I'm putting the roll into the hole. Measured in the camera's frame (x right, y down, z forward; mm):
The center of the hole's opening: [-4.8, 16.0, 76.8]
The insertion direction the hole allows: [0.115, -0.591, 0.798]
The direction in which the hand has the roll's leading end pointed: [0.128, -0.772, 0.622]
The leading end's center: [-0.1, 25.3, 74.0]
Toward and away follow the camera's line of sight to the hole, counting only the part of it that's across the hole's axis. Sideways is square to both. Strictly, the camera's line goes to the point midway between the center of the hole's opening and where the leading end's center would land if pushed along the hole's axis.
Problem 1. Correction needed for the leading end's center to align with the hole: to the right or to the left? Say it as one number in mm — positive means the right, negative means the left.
-6.3

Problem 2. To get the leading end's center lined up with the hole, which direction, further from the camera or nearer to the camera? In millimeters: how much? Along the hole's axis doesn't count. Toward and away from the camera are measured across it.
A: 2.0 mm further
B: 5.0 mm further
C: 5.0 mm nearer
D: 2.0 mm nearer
C

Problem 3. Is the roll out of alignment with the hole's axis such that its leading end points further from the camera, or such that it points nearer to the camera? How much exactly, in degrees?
15 degrees nearer
